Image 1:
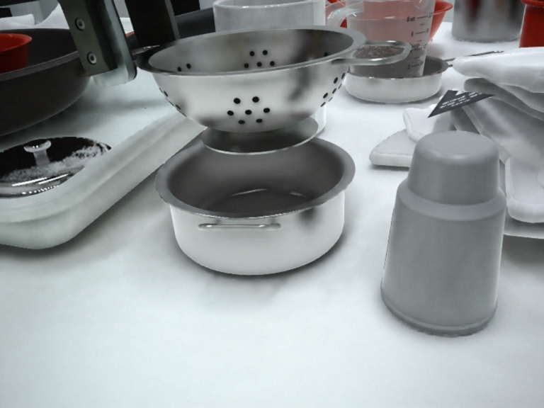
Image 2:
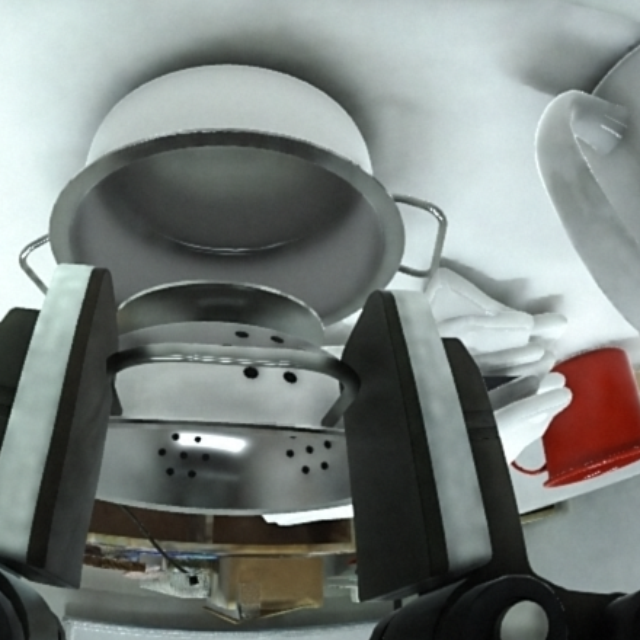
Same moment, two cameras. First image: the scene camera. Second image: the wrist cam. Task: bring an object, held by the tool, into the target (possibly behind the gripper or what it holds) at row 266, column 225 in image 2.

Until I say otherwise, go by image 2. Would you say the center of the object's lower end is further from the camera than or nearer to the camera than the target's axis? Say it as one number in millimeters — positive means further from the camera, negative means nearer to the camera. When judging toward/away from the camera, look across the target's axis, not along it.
+4.6
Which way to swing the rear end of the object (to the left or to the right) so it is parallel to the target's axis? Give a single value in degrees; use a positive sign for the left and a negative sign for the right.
0
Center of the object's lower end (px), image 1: [259, 131]
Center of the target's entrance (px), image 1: [255, 167]
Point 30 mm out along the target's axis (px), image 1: [250, 110]
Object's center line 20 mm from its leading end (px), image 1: [255, 90]
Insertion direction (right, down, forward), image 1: [0.06, 0.87, 0.48]
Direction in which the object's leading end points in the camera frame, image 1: [0.08, 0.88, 0.48]
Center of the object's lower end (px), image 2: [217, 338]
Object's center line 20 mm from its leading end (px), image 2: [214, 408]
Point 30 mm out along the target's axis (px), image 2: [221, 365]
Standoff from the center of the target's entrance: 20.0 mm
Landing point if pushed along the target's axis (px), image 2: [220, 275]
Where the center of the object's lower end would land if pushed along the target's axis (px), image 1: [262, 169]
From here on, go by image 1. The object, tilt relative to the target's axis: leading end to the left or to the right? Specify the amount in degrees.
1 deg right
